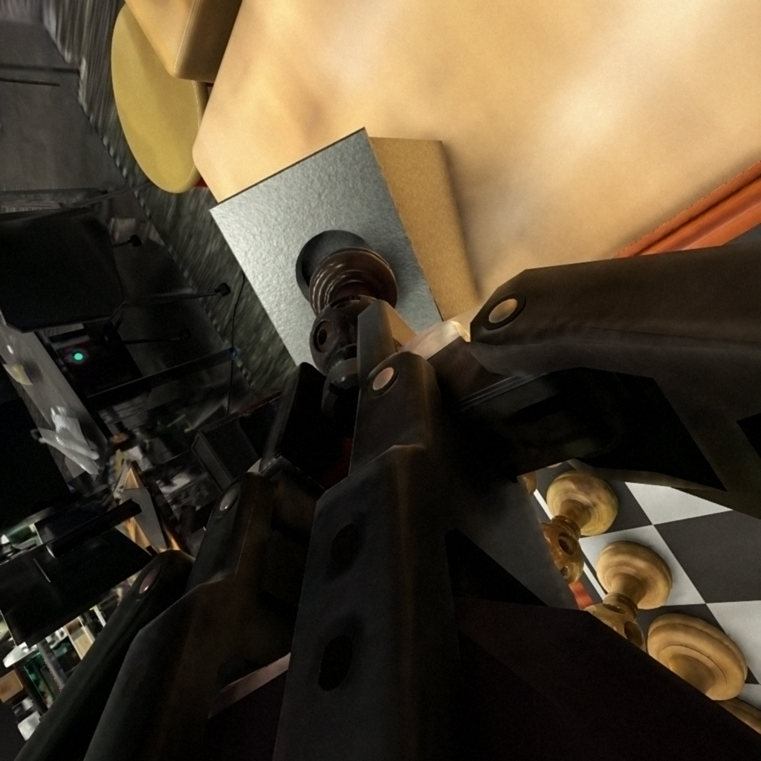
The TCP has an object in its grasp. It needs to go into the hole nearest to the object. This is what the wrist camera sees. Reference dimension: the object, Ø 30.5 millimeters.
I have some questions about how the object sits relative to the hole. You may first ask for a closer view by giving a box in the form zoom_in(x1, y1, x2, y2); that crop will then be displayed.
zoom_in(260, 160, 470, 370)
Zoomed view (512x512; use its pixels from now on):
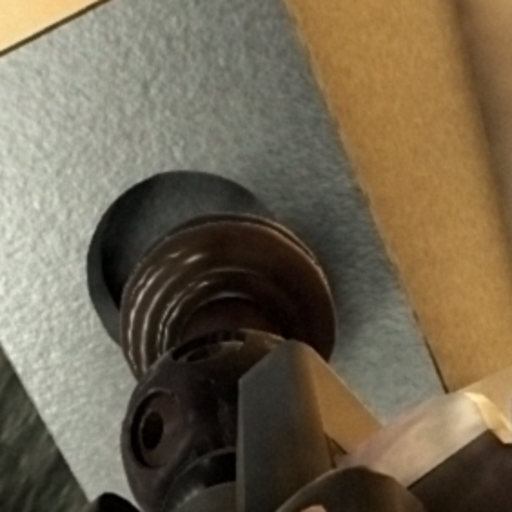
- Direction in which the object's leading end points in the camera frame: [-0.08, -0.51, 0.86]
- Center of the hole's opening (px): (189, 277)
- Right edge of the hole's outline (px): (293, 277)
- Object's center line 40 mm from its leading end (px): (235, 425)
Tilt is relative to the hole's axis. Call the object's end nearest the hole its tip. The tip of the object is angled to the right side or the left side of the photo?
It is angled to the left side.
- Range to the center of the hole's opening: 17.1 cm
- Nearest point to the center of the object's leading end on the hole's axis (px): (185, 286)
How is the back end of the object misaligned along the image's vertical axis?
Tilted down
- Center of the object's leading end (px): (226, 311)
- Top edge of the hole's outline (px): (185, 168)
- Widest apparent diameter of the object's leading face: 207 px
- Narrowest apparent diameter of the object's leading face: 195 px
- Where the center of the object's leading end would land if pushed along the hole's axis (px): (229, 302)
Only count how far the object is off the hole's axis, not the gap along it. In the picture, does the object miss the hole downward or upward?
It misses downward in the picture.
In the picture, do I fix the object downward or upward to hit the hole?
Fix it upward in the picture.
